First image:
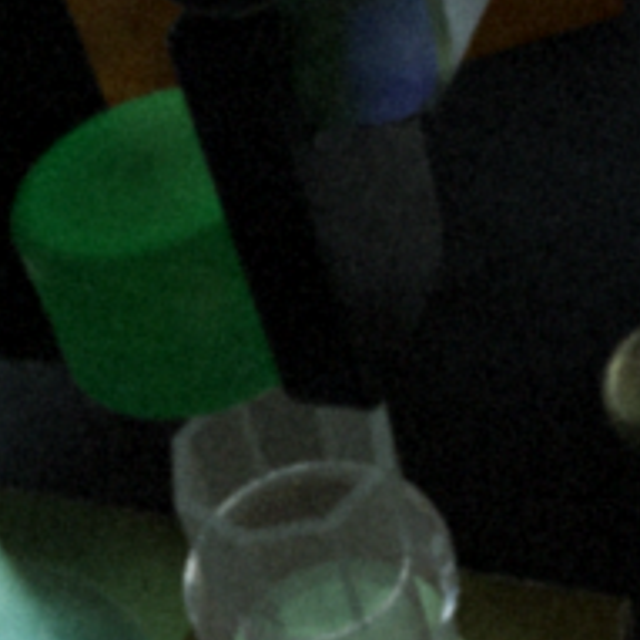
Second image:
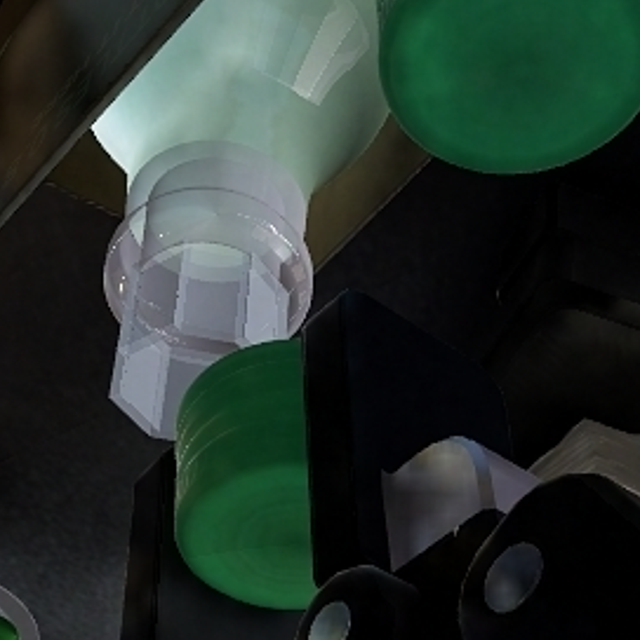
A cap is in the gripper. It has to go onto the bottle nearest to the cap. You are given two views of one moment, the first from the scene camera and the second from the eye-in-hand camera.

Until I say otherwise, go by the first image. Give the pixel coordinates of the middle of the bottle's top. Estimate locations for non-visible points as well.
(278, 450)
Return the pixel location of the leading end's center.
(209, 327)
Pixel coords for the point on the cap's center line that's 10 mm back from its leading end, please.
(176, 241)
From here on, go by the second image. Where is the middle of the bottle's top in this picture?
(196, 387)
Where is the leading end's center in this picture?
(293, 415)
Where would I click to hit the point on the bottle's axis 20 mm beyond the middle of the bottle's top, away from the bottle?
(180, 524)
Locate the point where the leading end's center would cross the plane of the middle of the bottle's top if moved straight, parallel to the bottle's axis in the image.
(295, 377)
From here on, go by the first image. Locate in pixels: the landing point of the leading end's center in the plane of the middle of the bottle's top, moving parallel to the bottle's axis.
(223, 372)
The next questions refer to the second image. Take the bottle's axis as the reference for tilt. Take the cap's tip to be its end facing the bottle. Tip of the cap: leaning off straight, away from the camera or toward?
Away
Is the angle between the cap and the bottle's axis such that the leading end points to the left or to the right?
left
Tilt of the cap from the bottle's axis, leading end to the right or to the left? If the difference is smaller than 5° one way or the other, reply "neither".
neither
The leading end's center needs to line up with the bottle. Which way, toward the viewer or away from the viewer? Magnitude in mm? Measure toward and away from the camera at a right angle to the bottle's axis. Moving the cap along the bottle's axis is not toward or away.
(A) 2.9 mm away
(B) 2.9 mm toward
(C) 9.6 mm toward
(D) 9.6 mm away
A
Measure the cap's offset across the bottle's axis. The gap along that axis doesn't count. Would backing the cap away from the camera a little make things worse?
No
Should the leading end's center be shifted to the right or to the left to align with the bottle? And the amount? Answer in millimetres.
11.1 mm left
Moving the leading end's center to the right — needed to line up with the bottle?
no
